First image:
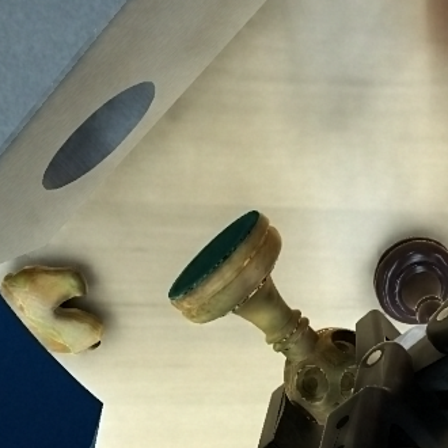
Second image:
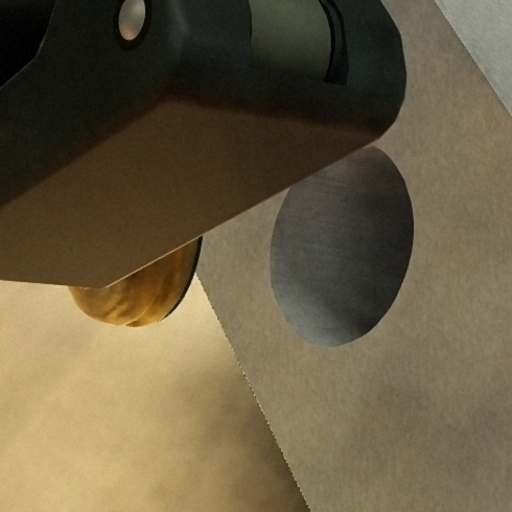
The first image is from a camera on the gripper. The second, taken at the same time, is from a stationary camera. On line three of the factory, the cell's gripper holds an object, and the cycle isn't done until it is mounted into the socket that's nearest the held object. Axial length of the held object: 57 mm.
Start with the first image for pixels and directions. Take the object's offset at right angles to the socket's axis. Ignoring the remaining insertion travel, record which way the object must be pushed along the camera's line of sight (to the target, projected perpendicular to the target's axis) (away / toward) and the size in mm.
Toward, 2.9 mm
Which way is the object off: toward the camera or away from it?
Away from the camera, 2.9 mm.
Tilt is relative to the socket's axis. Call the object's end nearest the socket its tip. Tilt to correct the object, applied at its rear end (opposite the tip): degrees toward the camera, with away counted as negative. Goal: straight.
11°
